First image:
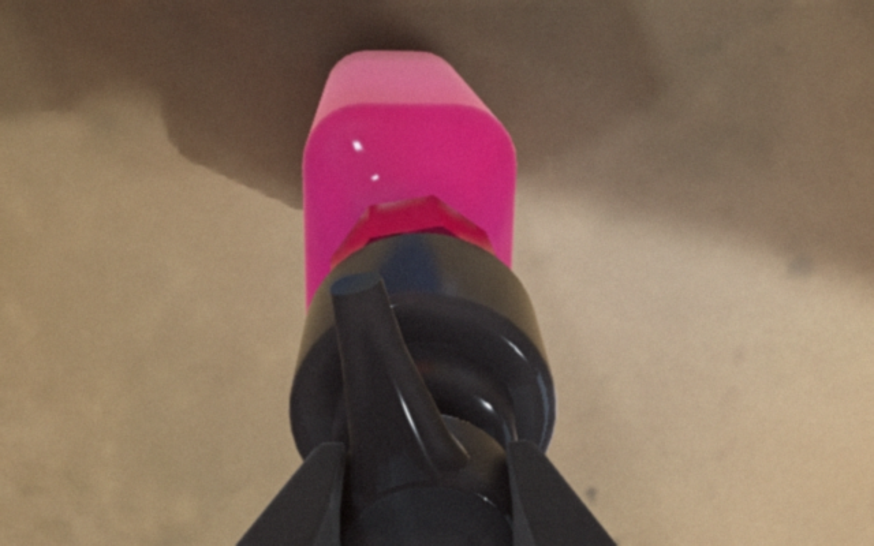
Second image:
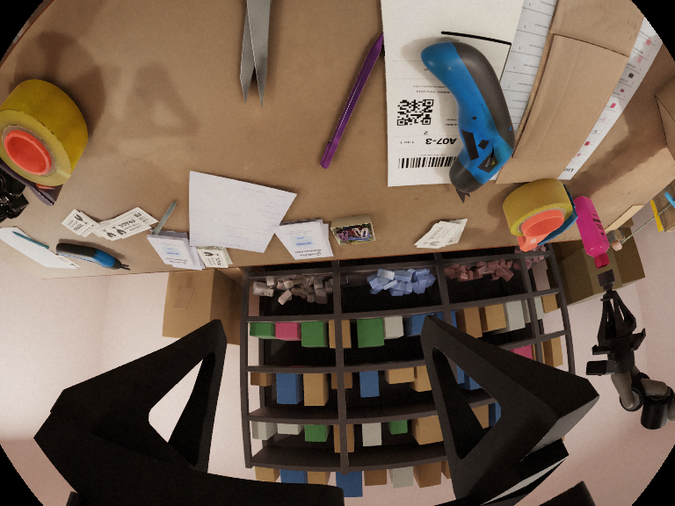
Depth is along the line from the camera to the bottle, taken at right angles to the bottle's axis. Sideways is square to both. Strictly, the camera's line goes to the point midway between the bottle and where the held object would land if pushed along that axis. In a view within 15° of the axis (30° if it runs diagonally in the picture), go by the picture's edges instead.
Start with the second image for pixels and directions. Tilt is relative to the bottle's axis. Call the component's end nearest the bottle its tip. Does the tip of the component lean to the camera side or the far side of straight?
It leans to the camera side, by 5°.
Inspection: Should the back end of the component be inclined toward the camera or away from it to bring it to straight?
The back end should be inclined 5° toward the camera.
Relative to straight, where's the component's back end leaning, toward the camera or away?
It's leaning away from the camera.
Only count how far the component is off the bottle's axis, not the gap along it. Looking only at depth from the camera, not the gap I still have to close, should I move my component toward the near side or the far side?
Toward the near side.
